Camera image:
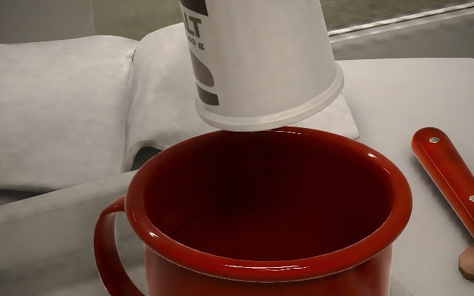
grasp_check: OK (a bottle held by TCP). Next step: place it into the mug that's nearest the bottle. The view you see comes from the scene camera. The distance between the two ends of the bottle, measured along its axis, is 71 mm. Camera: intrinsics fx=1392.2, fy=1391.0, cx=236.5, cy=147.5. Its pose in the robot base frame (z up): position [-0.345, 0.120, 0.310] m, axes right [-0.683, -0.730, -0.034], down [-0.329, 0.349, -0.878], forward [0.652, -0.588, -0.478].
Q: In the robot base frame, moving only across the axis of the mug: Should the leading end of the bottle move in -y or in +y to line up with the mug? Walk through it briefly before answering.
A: Move right ≈ -1.0 mm, along [-0.69, -0.72, 0.00]
Move away from the camera ≈ 5.3 mm, along [0.72, -0.69, 0.00]
y: -1.0 × -0.72 + 5.3 × -0.69 = -2.9 mm
Answer: -y

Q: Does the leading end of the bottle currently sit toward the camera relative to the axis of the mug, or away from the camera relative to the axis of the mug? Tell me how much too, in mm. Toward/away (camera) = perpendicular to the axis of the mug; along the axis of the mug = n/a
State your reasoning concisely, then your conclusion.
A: Lower end at [270, 94], mug at [269, 190]
Gap along the axis ≈ 36.8 mm
Pushed straight in, it lands at [272, 199]
Its miss has a component of 8.5 px toward the camera
Scale that way ≈ 1.61 px/mm
Offset = 8.5 / 1.61 = 5.3 mm
Answer: toward, 5.3 mm

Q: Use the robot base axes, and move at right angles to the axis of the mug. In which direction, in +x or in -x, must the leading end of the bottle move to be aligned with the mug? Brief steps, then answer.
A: Move right ≈ -1.0 mm, along [-0.69, -0.72, 0.00]
Move away from the camera ≈ 5.3 mm, along [0.72, -0.69, 0.00]
x: -1.0 × -0.69 + 5.3 × 0.72 = 4.5 mm
Answer: +x

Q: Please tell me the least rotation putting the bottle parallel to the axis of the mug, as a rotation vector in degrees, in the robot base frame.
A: [8, -7, 0]

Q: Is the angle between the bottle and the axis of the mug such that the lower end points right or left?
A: right

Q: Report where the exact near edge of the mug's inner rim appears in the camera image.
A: [271, 260]

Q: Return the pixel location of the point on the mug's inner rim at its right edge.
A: [397, 187]

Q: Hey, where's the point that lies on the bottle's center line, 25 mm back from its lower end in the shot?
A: [253, 20]

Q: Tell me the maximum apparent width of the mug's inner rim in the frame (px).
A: 254 px

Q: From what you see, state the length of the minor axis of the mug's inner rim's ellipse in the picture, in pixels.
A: 129 px

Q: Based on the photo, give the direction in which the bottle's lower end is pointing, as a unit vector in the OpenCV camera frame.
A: [0.21, 0.86, 0.47]

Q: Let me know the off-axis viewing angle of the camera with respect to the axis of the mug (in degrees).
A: 60°
